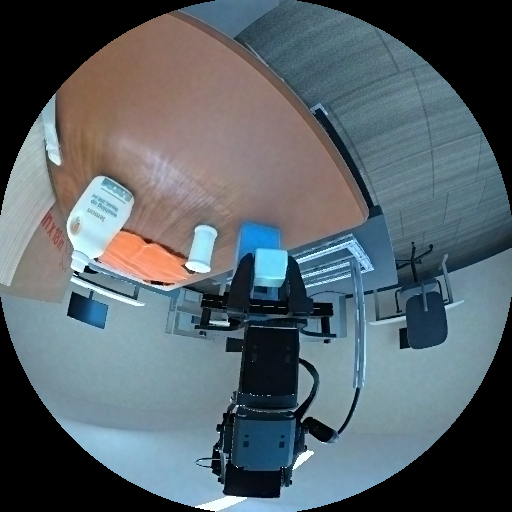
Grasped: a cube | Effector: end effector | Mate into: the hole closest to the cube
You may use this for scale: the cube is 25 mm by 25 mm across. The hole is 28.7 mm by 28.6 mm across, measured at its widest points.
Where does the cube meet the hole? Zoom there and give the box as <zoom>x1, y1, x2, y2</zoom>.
<zoom>200, 230, 300, 330</zoom>
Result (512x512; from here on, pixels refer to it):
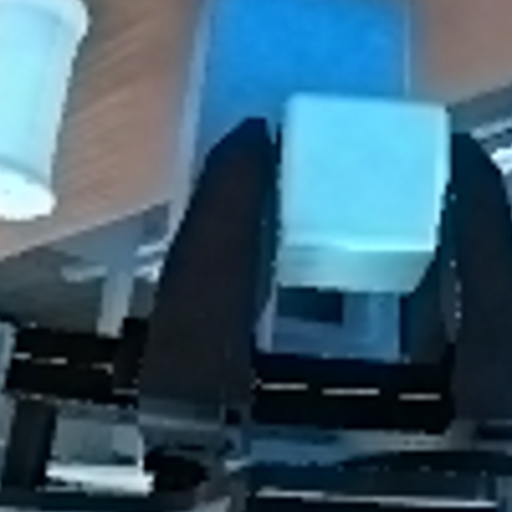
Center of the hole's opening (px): [298, 244]
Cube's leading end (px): [351, 221]
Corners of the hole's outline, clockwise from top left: [231, 161], [374, 187], [366, 329], [214, 306]
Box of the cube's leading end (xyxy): [274, 150, 423, 296]
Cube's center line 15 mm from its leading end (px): [359, 191]
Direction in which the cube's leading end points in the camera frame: [-0.02, 0.41, 0.91]
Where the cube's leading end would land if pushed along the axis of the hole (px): [323, 249]
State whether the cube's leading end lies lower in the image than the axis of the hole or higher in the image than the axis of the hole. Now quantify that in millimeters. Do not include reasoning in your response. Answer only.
0.6 mm lower
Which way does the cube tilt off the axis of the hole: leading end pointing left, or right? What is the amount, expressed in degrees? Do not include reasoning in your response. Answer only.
14 deg right
